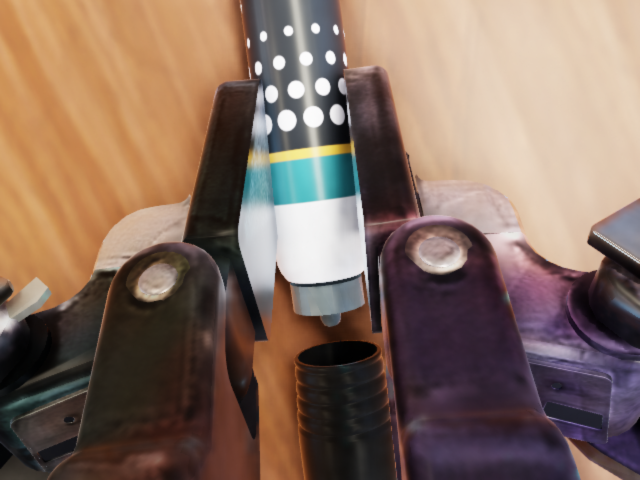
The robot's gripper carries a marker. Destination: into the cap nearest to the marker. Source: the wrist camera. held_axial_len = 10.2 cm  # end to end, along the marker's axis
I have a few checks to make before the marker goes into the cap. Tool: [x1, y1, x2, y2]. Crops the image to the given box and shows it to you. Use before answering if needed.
[130, 50, 490, 410]
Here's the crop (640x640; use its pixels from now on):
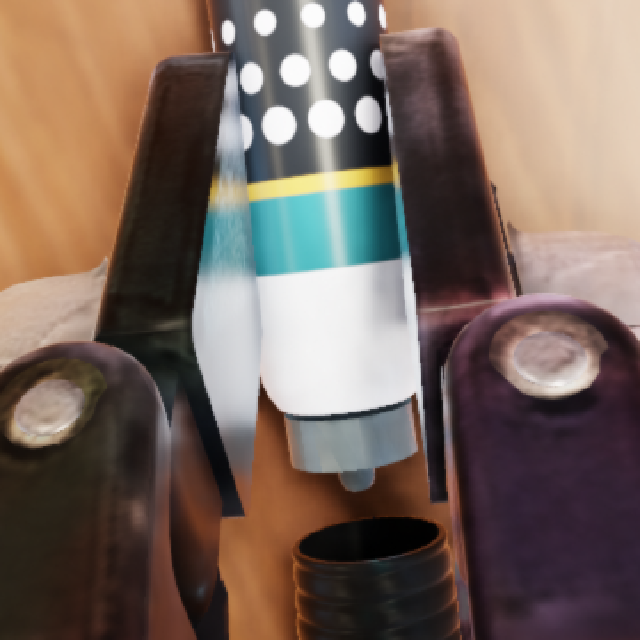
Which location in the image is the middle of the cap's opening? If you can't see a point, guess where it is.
(368, 538)
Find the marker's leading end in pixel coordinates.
(359, 491)
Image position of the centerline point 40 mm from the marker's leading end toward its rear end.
(306, 88)
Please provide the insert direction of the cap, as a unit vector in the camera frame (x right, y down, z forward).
[0.12, 0.99, 0.10]
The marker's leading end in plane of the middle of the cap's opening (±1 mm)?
no
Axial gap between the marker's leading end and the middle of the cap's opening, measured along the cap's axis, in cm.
0.4 cm
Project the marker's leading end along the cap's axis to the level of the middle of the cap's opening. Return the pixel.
(364, 533)
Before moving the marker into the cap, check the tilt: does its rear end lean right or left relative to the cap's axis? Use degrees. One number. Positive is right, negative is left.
-0.3
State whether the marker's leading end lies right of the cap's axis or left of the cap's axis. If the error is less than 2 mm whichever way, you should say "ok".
ok
